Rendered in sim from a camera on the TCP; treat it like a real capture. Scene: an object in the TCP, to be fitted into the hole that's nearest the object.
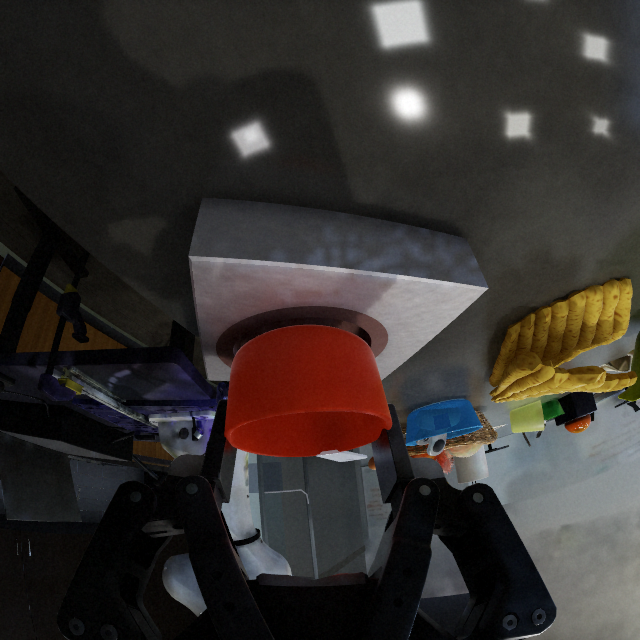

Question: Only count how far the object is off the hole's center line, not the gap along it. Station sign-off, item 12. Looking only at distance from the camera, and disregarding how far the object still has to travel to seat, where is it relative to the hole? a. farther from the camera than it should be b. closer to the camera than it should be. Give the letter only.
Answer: b

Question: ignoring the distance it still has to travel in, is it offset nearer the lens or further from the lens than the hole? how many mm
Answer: nearer the lens, 7.8 mm

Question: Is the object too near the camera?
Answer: Yes

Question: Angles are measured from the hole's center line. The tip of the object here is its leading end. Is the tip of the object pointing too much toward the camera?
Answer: No

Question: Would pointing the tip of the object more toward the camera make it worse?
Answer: No

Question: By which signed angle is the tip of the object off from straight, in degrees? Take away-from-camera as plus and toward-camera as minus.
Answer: +7.6°
